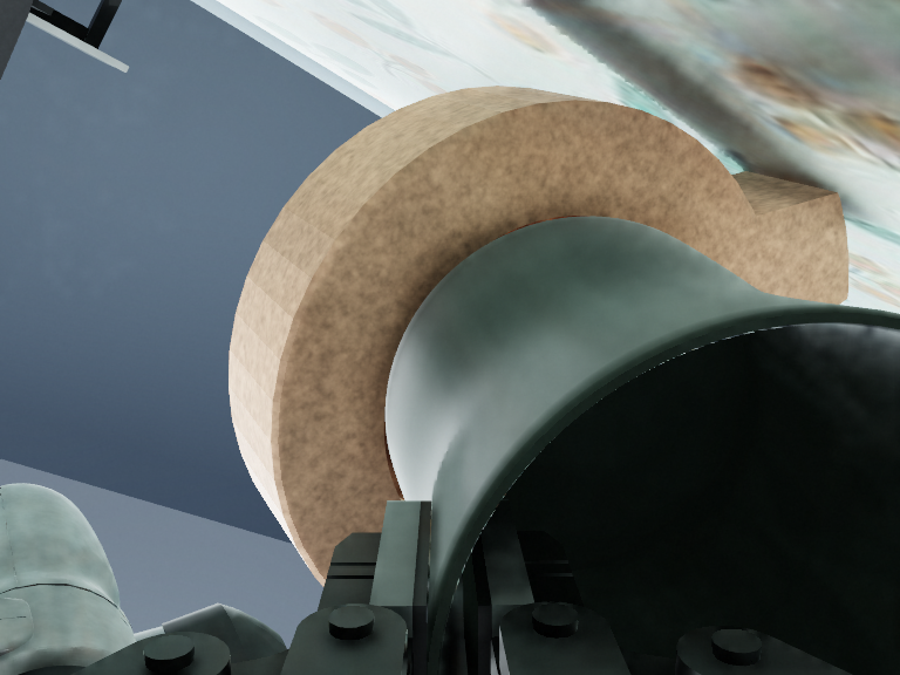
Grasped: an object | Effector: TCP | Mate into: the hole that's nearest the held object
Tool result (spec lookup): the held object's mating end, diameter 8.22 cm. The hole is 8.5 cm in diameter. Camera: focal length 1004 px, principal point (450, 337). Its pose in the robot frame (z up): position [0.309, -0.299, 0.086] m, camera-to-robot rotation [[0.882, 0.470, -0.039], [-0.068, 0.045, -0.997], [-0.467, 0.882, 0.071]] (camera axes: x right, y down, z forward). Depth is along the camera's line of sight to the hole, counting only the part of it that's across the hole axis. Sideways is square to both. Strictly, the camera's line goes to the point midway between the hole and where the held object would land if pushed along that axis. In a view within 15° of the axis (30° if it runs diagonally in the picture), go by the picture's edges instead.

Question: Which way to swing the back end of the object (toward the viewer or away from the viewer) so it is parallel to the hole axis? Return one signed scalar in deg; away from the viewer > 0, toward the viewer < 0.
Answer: +16
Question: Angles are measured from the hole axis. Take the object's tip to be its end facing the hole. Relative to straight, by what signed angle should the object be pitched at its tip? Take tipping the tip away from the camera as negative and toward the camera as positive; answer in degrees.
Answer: +16°
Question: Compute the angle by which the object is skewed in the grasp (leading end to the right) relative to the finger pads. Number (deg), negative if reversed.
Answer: -8
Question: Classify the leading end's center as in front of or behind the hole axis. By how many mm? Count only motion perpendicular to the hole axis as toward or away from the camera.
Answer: In front, 5.7 mm
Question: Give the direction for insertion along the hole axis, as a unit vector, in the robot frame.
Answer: [-0.56, -0.83, 0.00]
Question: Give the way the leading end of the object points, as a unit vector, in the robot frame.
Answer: [-0.30, -0.95, -0.10]
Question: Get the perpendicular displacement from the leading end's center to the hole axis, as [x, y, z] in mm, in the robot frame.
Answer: [4.6, -3.1, 1.9]
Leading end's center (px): (574, 404)
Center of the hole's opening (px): (554, 397)
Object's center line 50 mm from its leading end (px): (654, 502)
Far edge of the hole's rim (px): (663, 469)
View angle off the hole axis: 39°
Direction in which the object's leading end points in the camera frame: [-0.15, -0.27, 0.95]
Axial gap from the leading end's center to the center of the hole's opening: 13.9 mm
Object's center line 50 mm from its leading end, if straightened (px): (731, 507)
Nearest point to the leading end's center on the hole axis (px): (588, 419)
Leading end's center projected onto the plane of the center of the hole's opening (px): (541, 382)
